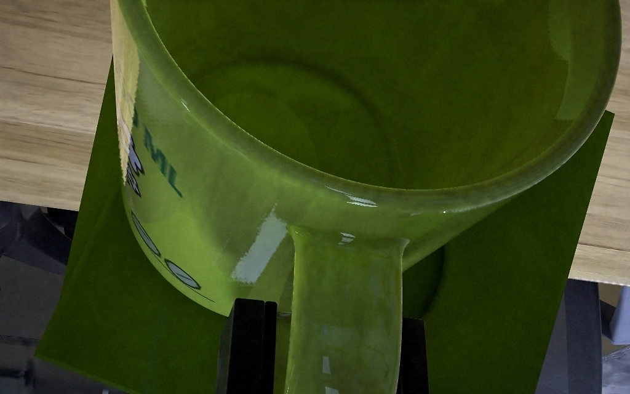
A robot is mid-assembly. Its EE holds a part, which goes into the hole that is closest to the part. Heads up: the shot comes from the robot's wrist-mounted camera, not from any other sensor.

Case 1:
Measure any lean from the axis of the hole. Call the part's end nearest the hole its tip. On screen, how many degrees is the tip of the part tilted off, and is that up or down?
9°, down
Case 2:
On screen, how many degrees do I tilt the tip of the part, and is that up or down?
9°, up
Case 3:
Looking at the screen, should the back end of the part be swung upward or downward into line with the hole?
downward
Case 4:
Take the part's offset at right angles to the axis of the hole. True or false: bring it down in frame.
True
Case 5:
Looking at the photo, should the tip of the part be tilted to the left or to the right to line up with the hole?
To the right.
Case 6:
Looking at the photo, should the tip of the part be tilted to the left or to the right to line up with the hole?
To the right.
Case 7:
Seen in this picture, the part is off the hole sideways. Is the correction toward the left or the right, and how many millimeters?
Toward the right, 21.5 mm
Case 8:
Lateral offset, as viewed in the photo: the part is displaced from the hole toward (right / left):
Left
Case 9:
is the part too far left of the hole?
yes
